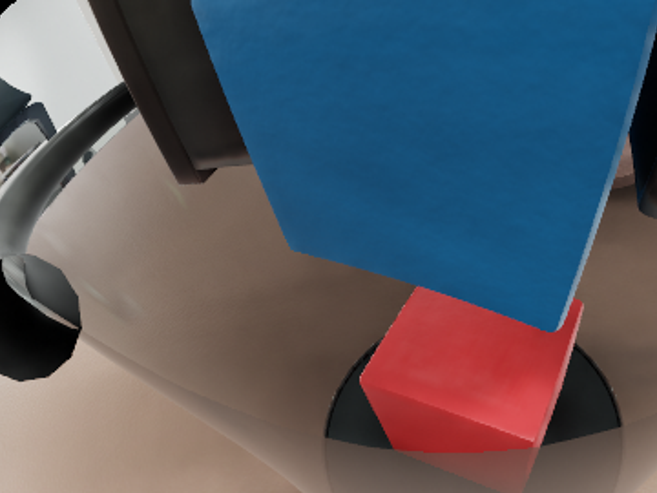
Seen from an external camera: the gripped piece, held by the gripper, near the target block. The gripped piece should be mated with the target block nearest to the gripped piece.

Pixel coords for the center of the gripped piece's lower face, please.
(466, 201)
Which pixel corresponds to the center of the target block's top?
(477, 334)
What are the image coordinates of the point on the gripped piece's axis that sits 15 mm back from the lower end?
(467, 103)
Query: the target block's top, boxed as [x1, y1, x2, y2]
[354, 257, 586, 444]
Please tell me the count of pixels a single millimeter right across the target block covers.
5.2
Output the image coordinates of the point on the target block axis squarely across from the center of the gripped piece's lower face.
(469, 198)
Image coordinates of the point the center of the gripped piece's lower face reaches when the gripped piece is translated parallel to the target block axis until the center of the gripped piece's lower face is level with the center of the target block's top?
(475, 337)
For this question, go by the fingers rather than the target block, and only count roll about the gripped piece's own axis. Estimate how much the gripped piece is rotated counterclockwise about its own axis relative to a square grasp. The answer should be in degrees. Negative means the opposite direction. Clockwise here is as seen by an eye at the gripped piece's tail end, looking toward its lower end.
-9.9
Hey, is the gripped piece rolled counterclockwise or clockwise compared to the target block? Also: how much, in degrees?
0.9° clockwise
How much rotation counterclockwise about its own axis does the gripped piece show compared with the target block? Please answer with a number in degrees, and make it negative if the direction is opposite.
-0.9
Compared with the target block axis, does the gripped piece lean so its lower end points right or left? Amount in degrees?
3.9° left
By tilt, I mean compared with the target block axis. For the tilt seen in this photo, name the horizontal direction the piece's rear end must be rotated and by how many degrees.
Left, 3.9°
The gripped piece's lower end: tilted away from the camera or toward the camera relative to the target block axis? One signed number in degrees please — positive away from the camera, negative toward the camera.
4.2
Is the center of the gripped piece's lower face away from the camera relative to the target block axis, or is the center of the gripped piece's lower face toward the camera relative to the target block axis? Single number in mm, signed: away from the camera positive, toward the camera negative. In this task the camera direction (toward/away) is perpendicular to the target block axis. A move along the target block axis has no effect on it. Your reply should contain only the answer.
-1
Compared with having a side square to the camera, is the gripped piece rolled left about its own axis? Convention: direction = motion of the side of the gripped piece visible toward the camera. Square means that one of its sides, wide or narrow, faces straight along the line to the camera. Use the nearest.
Yes
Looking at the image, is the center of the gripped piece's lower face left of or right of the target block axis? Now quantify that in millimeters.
0 mm
